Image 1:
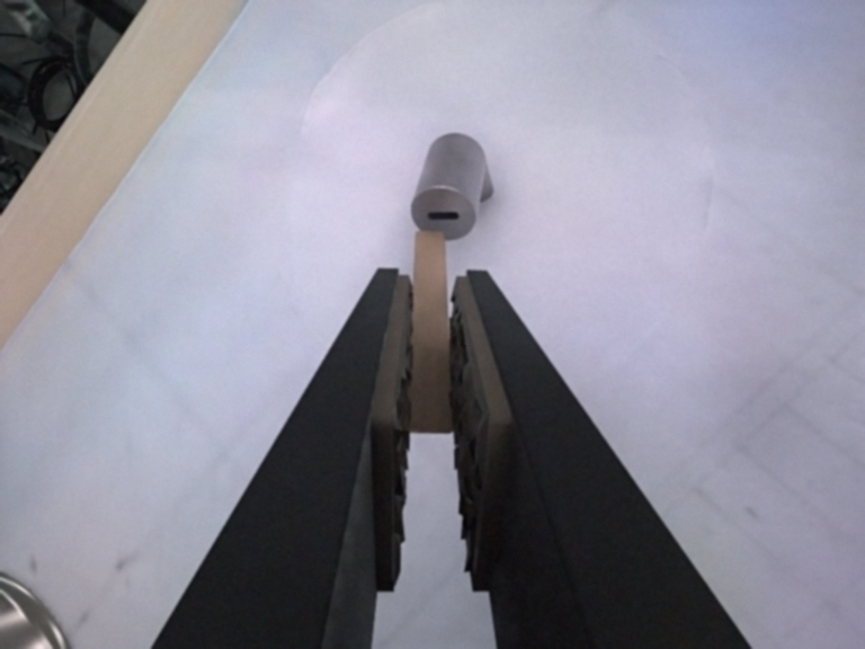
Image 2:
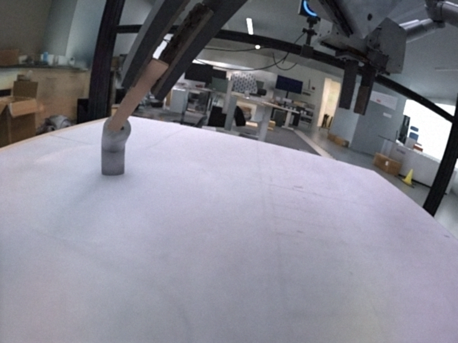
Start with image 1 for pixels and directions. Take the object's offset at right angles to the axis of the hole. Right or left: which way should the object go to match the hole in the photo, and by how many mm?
Right, 2.4 mm
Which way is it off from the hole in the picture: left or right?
Left
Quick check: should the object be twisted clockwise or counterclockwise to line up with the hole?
counterclockwise
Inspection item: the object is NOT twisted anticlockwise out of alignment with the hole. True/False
True
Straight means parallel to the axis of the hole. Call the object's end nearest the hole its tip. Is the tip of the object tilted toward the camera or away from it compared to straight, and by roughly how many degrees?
Away from the camera, 11.0°
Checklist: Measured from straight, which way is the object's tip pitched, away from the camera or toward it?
The tip is pitched 11.0° away from the camera.
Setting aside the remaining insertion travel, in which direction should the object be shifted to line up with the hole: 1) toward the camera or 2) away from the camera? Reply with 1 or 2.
1
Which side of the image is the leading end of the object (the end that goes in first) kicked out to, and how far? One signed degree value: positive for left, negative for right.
8.3°
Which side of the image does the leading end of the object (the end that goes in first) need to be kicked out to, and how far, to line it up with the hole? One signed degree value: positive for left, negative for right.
-8.3°
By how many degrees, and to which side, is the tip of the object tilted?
8.3° to the left
